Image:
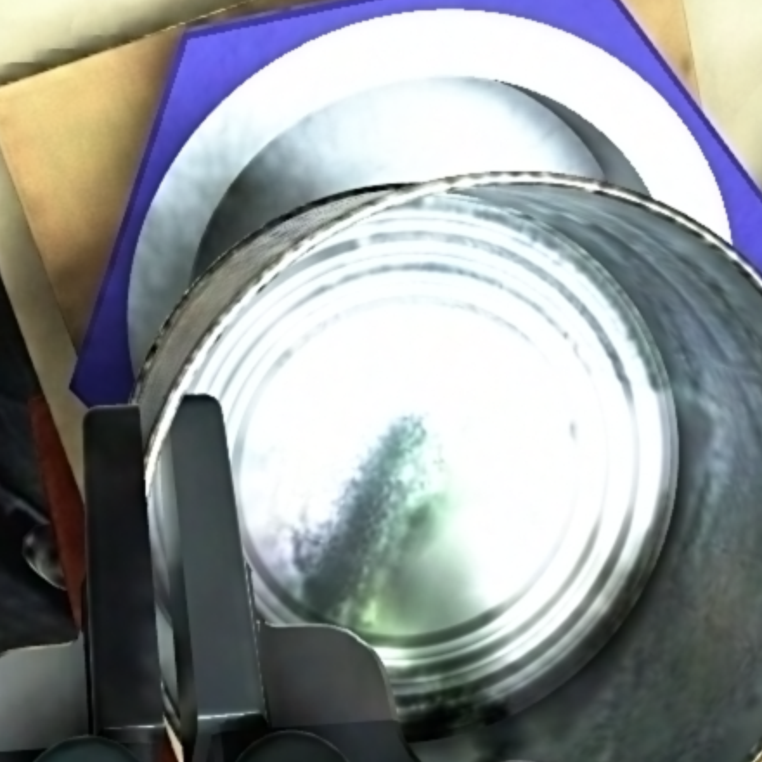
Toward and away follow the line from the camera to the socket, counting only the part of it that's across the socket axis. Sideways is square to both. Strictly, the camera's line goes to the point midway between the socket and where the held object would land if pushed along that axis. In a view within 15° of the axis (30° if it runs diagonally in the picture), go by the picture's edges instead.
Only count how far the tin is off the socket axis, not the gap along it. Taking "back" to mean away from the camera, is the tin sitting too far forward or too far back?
too far back
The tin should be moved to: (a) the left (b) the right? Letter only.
b
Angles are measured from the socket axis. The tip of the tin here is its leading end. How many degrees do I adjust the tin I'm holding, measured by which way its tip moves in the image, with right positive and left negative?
12°
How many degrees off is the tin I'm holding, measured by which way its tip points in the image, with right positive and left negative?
-12°
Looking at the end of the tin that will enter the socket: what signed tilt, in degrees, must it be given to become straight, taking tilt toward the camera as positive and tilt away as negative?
5°
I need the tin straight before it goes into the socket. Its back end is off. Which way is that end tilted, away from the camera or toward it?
Toward the camera.
